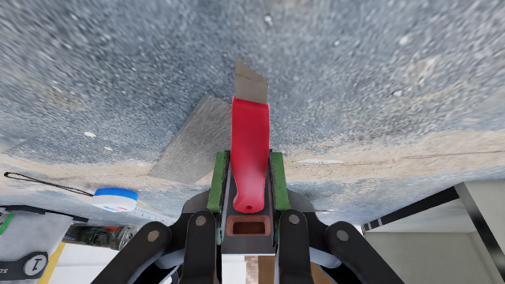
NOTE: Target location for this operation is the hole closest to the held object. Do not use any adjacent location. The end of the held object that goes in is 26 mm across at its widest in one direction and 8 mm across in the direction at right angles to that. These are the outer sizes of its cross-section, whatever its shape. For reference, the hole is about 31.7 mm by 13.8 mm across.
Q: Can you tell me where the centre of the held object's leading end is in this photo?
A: [248, 209]
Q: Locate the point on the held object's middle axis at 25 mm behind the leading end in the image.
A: [248, 197]
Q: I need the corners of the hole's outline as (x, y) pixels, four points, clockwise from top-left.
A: [230, 217], [266, 216], [266, 233], [229, 234]
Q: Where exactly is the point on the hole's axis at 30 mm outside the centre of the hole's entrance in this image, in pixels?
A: [247, 219]
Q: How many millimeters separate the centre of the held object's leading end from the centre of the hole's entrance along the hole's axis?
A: Can't tell exactly when looking along the axis: roughly 0 to 12 mm. A side view would help.
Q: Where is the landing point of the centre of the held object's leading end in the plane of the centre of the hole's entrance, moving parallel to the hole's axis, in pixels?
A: [248, 210]
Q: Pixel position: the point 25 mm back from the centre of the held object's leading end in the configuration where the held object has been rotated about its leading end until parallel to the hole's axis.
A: [247, 202]
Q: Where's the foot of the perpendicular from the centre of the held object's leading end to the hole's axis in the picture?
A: [248, 224]
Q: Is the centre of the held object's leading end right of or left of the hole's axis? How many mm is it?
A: 0 mm
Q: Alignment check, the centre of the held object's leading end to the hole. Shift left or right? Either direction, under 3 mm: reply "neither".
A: neither
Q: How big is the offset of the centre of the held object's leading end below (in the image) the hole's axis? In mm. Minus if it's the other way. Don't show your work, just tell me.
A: -13
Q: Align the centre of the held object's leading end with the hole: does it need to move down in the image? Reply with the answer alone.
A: Yes
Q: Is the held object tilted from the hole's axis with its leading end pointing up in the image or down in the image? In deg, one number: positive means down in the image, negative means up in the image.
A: +9.3
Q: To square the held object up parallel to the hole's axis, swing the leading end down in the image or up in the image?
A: Up
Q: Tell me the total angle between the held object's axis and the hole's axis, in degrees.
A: 9.4
